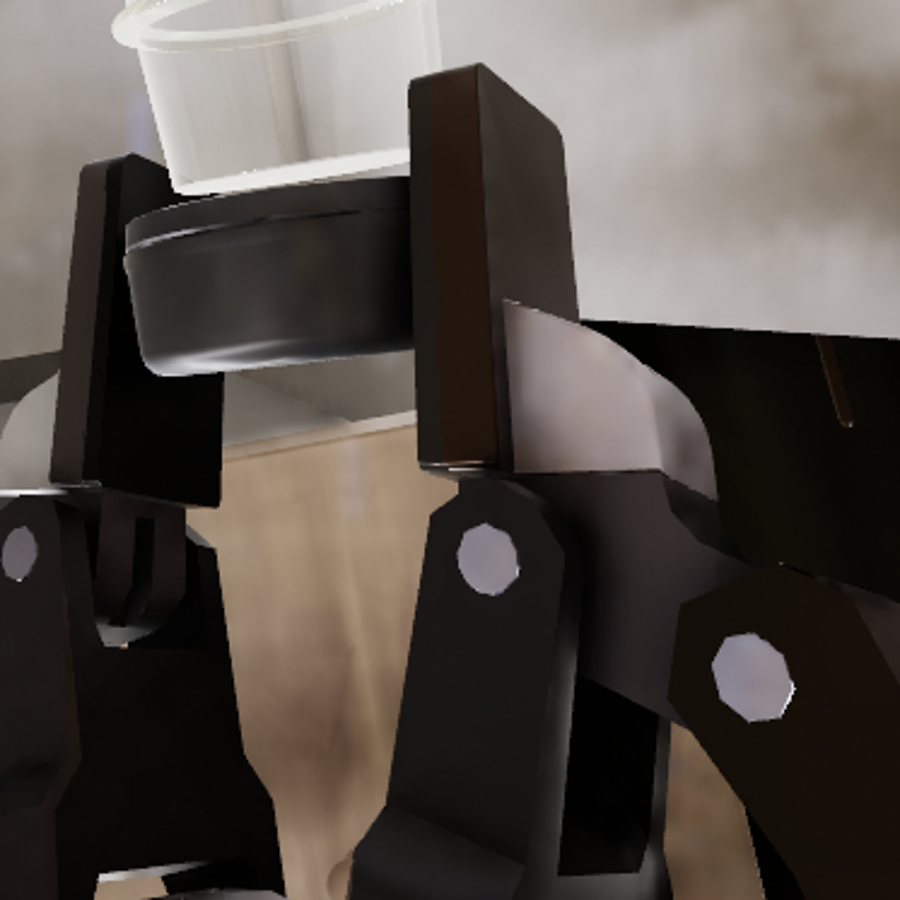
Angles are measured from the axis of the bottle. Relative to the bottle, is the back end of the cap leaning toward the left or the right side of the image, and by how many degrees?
Toward the left side, 2 degrees

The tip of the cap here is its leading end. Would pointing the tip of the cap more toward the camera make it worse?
No

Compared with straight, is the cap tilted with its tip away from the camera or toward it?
It's tilted with its tip away from the camera.

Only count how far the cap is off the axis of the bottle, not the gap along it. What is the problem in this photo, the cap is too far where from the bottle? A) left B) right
A
